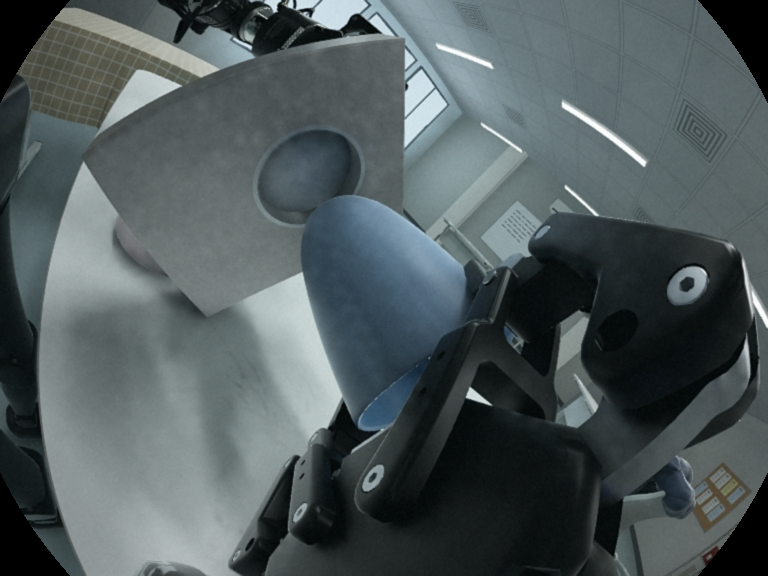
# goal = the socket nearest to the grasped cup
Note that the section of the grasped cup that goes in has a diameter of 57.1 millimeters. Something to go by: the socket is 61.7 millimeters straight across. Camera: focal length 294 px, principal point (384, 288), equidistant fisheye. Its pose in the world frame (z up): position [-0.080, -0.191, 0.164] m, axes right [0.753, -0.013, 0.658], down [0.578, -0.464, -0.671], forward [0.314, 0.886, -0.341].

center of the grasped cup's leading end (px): (340, 228)
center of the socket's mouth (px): (311, 180)
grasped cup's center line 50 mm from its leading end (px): (376, 283)
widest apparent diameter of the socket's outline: 109 px
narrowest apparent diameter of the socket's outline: 87 px
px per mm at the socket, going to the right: 1.8
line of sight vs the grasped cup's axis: 41°
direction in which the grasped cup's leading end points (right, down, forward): [-0.46, -0.68, 0.57]
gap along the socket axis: 13.6 mm
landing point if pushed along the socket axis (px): (331, 216)
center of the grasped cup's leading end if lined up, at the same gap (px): (319, 192)

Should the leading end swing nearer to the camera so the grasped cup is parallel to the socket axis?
yes

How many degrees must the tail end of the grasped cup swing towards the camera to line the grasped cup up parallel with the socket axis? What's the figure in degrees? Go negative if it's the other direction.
-5

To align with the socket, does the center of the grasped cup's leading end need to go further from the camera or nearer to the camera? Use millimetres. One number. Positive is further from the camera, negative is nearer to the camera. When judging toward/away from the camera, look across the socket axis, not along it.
-32.1

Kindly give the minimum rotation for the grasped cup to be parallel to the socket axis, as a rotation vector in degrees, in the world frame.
[2, 1, 4]

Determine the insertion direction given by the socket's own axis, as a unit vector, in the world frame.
[-0.62, 0.79, 0.00]

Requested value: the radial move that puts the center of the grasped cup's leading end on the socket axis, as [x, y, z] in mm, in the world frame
[-22.6, -17.8, 14.1]

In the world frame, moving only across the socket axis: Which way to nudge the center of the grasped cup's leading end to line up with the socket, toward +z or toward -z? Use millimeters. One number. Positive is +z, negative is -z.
+14.1
